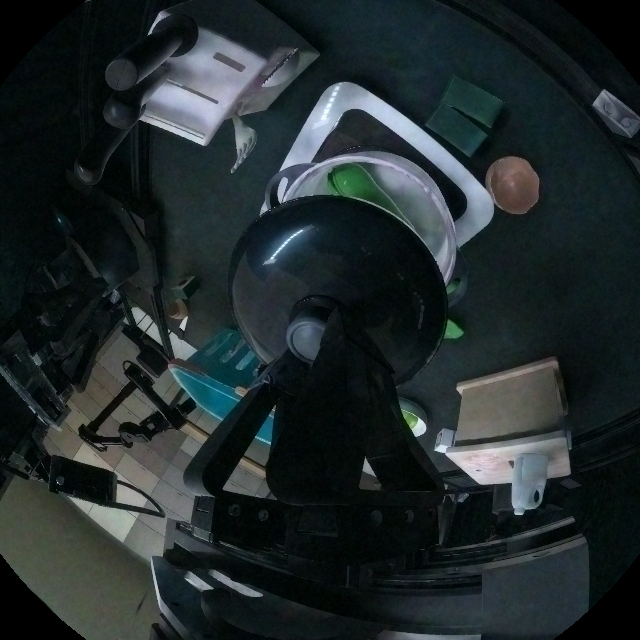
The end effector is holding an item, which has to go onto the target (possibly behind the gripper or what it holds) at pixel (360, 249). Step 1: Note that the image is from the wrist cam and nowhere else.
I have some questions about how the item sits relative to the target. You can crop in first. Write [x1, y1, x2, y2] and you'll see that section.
[160, 90, 540, 470]
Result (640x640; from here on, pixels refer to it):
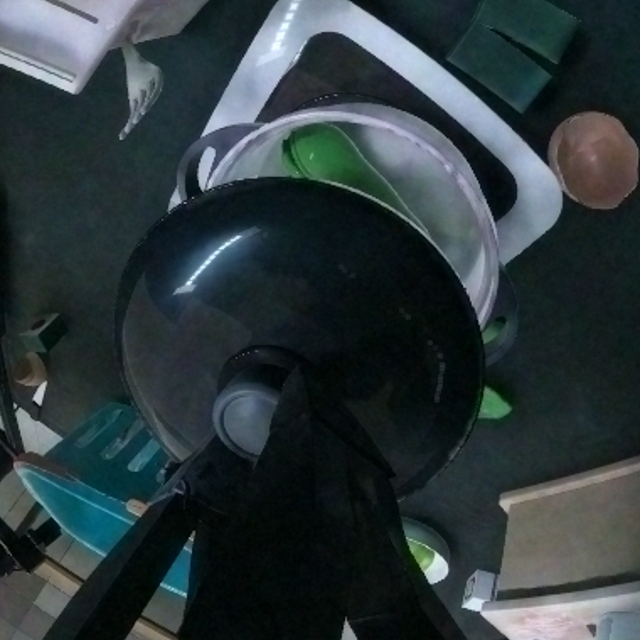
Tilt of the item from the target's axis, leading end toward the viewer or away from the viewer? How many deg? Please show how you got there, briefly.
Leading end at [287, 370]
30 mm back along its center line: [256, 429]
If it were straight, that would be at [246, 445]
The difference has a component of 15.4 px toward the viewer
At about 2.05 px/mm, that's 15.4 / 2.05 = 7.5 mm
Its rear end leans asin(7.5 / 30) = 14° that way, so its leading end points away from the viewer
Answer: 14° away
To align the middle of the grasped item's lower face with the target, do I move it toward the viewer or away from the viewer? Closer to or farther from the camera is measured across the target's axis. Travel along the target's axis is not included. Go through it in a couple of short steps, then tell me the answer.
Leading end at [287, 370], target at [338, 268]
Gap along the axis ≈ 47.9 mm
Pushed straight on, it lands at [332, 287]
Its miss has a component of 19.8 px away from the viewer
Scale that way ≈ 2.17 px/mm
Offset = 19.8 / 2.17 = 9.1 mm
Answer: toward
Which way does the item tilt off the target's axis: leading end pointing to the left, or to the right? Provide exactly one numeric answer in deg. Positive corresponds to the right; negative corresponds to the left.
-1
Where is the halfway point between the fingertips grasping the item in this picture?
[264, 401]
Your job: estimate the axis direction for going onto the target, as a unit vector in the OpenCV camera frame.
[0.38, -0.68, 0.63]
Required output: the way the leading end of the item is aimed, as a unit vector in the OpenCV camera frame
[0.29, -0.52, 0.80]
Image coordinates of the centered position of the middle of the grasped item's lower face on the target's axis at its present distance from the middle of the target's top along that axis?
[292, 350]
